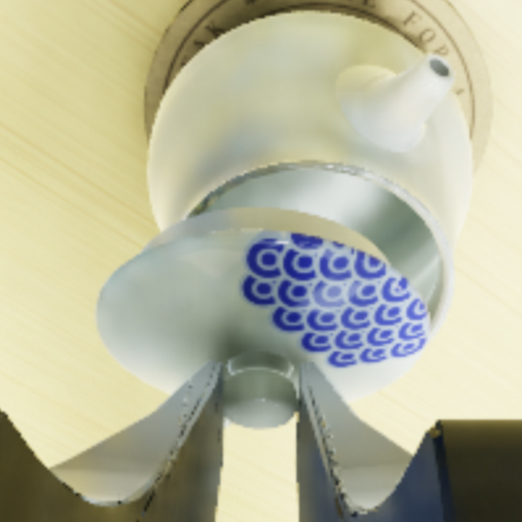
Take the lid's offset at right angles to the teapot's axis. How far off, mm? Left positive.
9.5 mm
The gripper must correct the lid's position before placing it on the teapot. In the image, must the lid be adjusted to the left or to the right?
To the right
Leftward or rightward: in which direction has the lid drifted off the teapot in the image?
Leftward
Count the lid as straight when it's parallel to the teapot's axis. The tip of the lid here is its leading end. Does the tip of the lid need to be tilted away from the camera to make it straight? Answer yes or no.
yes
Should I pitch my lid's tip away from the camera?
Yes.
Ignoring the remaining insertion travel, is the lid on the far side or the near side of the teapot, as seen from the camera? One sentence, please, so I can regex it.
It is on the near side.
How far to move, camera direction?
9.3 mm away from the camera.
